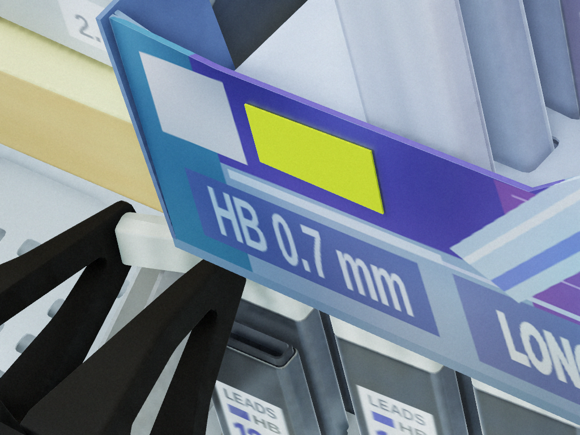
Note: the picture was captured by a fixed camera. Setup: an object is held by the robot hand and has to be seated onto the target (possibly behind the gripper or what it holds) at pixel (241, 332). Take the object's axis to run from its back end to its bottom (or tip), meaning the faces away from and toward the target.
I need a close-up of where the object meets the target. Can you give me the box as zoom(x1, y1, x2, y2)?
zoom(20, 130, 310, 420)
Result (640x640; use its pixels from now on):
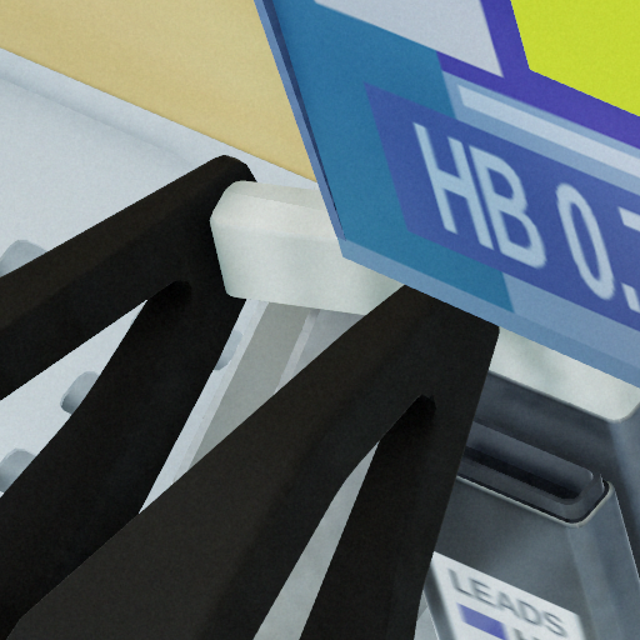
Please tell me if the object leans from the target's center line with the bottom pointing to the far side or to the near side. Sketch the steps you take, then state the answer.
Bottom at (359,291)
10 mm back along its center line: (346,227)
If it were straight, that would be at (341,231)
The difference has a component of 2.2 px to the far side
At about 5.85 px/mm, that's 2.2 / 5.85 = 0.4 mm
Its back end leans asin(0.4 / 10) = 2° that way, so its bottom points to the near side
=> near side
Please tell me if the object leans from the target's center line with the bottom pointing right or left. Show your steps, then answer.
Bottom at (359,291)
10 mm back along its center line: (346,227)
If it were straight, that would be at (341,231)
The difference has a component of 5.9 px right
At about 8.67 px/mm, that's 5.9 / 8.67 = 0.7 mm
Its back end leans asin(0.7 / 10) = 4° that way, so its bottom points left
=> left
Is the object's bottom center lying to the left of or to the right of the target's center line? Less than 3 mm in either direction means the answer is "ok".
left
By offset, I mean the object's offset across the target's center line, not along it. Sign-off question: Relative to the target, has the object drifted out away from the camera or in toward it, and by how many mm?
Out away from the camera, 11.3 mm
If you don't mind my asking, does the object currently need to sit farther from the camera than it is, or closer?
closer
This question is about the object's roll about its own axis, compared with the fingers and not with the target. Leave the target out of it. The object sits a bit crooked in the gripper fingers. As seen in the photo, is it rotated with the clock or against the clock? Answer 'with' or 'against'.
against
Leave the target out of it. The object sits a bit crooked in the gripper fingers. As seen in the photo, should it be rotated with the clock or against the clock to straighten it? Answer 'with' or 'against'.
with
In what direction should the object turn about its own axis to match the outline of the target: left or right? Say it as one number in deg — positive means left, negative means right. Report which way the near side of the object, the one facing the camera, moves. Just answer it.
18
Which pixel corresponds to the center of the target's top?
(488,447)
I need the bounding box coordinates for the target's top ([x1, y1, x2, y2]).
[382, 393, 596, 502]
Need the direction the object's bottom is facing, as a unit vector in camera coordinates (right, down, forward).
[0.12, 0.75, 0.65]
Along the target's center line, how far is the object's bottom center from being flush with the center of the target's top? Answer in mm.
19.4 mm
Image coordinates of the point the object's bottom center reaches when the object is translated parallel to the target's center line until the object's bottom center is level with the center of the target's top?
(394,404)
